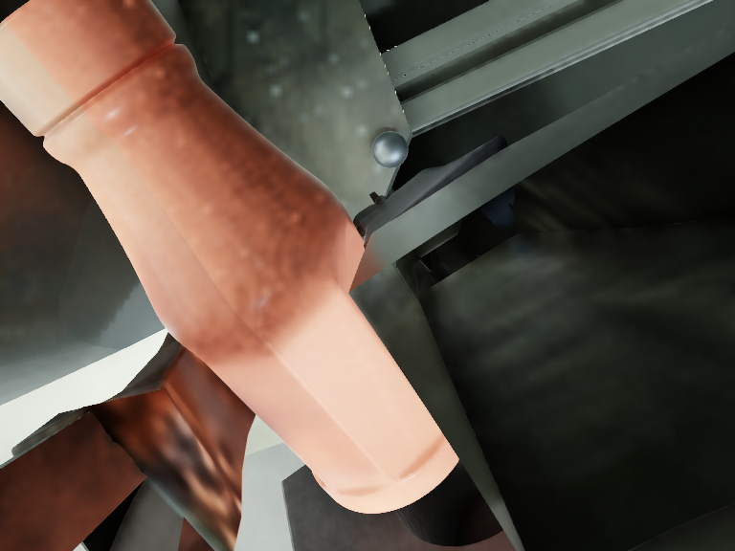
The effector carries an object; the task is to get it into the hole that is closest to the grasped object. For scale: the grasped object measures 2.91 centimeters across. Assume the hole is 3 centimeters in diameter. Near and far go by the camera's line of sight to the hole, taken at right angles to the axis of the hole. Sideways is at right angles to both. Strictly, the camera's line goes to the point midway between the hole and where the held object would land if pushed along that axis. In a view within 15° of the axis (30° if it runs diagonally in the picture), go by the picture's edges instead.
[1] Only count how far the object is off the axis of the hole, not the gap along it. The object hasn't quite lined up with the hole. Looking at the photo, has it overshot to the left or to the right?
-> It has overshot to the left.
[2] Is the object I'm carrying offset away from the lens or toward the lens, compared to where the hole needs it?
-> It's offset away from the lens.
